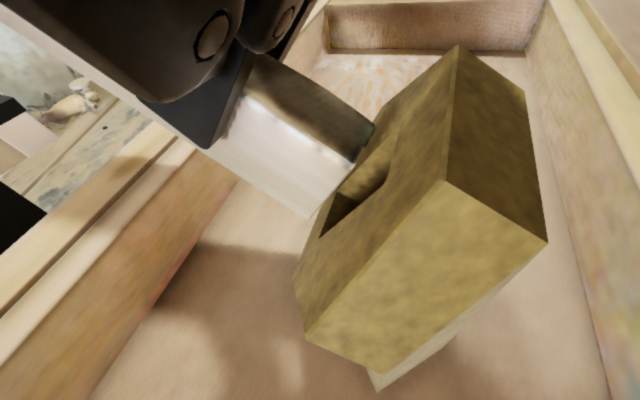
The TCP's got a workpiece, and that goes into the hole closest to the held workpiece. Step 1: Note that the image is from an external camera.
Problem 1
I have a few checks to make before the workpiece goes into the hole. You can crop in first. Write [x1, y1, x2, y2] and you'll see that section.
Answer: [200, 70, 470, 340]
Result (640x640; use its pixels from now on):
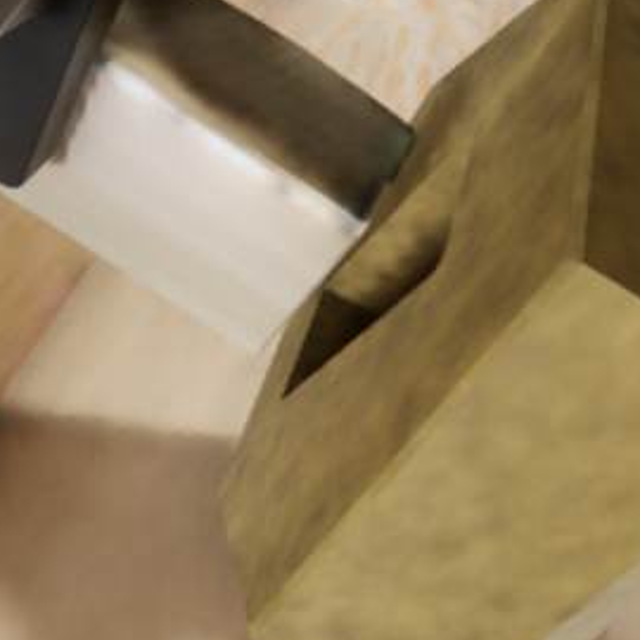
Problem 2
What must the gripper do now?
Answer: Swing the workpiece's rear end 4° down in the image and 5° towards the camera, pivoting on its leading end. Roll it 3° counterclockwise, as seen from its rear end. Move the workpiece 5.6 mm towards the camera. Then guide it straight in.
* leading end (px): (332, 253)
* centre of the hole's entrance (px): (367, 279)
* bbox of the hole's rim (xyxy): [280, 121, 478, 402]
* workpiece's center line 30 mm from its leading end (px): (134, 121)
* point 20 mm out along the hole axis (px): (222, 197)
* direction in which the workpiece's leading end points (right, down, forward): [0.84, 0.55, 0.07]
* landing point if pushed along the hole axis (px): (360, 269)
